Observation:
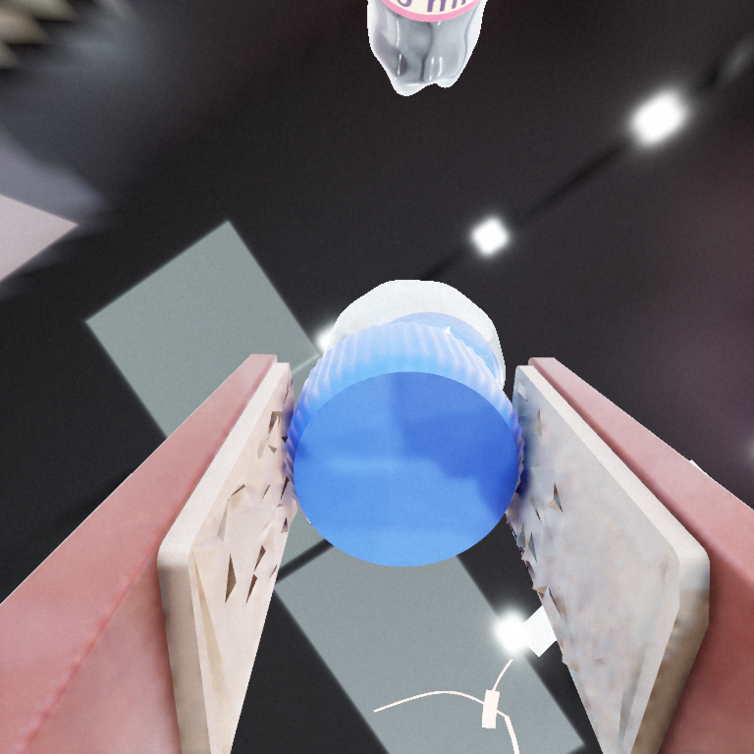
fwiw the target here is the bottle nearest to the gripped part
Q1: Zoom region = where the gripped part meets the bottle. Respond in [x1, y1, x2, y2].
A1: [130, 260, 530, 660]
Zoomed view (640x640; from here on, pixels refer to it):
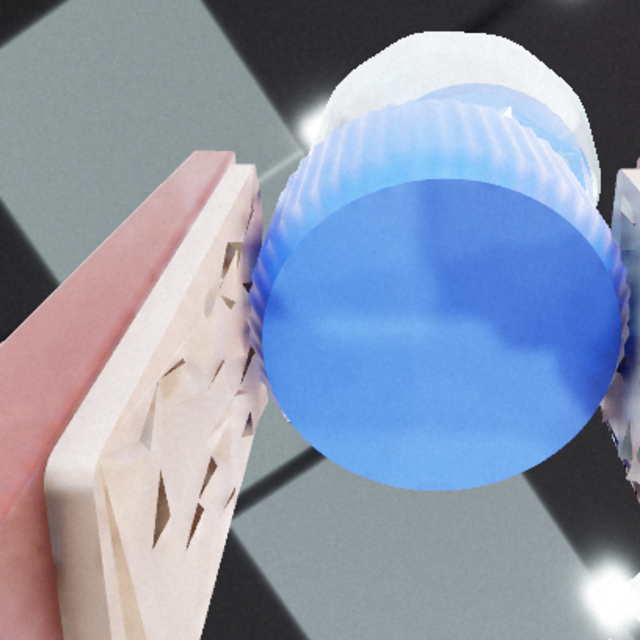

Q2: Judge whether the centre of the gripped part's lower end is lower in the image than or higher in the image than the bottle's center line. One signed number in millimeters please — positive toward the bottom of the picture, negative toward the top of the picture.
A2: 2

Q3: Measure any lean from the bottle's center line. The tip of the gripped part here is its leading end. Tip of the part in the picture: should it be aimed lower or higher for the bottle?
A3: lower

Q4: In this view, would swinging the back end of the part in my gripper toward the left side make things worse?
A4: No

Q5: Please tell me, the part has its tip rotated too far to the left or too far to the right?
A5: Too far to the left.

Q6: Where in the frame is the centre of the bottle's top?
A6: [486, 213]

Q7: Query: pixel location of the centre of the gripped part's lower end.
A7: [430, 255]

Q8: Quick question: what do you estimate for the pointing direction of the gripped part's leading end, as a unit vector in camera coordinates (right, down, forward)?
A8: [-0.01, -0.35, 0.94]

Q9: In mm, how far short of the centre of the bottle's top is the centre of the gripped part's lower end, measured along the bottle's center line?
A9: Can't tell exactly when looking along the axis: roughly 11 to 22 mm. A look from the side would settle it.

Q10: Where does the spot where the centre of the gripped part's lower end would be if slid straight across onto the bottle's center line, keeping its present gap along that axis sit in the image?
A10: [502, 230]

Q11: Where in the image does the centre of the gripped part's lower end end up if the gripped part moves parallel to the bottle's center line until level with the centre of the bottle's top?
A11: [427, 233]

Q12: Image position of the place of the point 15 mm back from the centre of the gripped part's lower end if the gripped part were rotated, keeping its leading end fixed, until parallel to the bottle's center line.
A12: [435, 285]
